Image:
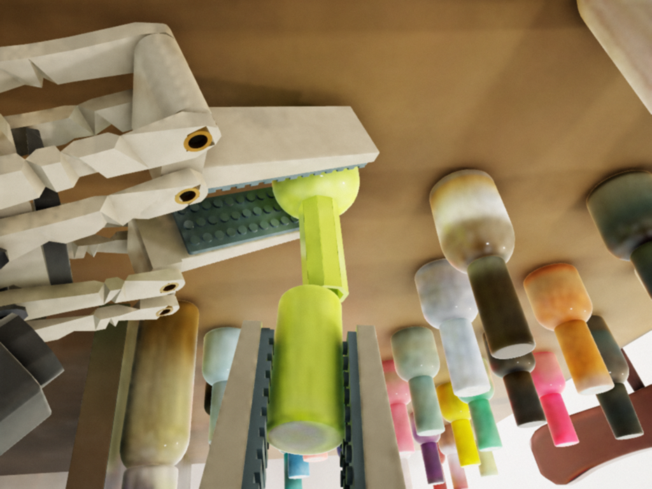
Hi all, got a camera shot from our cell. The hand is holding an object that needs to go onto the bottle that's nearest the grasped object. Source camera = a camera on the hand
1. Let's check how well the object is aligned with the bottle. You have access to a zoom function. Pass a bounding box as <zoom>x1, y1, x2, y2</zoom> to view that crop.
<zoom>160, 160, 480, 480</zoom>
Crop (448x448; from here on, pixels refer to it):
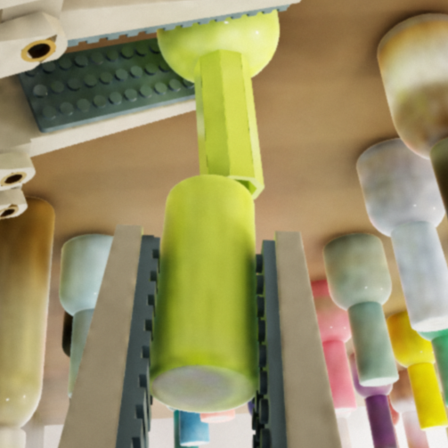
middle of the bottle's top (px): (232,190)
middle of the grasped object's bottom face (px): (210,202)
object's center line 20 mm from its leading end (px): (206,293)
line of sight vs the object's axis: 49 degrees
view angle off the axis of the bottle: 62 degrees

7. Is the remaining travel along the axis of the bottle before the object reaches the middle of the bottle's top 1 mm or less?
no
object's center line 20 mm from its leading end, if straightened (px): (218,305)
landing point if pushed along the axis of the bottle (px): (208,175)

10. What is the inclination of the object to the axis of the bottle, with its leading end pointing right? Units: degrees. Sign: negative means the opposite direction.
5

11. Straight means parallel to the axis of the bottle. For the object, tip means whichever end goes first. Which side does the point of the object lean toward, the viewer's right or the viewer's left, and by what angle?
The viewer's right, 5°

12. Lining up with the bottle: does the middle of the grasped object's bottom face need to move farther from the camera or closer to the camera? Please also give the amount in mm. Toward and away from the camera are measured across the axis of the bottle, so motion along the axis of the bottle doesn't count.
7.0 mm farther

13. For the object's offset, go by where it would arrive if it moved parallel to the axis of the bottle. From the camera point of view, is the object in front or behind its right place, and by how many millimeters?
In front, 7.0 mm

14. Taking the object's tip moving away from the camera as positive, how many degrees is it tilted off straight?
13°

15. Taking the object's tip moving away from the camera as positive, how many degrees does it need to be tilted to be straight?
-13°
